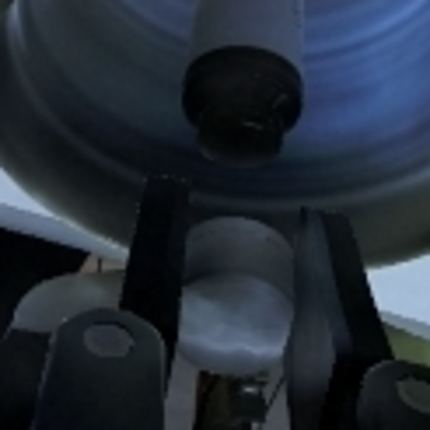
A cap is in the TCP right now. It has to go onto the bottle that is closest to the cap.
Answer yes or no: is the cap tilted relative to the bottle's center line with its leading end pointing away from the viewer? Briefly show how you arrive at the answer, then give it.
If it were straight, the cap would be seen about 62° from end-on
It's seen about 41° from end-on
Its tail end leans 62 - 41 = 21° toward the viewer, so its leading end points away from the viewer
=> Yes
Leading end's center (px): (232, 267)
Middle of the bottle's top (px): (239, 143)
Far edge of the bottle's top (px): (237, 168)
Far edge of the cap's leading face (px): (229, 315)
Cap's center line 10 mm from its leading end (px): (231, 311)
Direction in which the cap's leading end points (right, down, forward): [0.04, -0.43, 0.90]
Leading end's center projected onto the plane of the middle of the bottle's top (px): (240, 149)
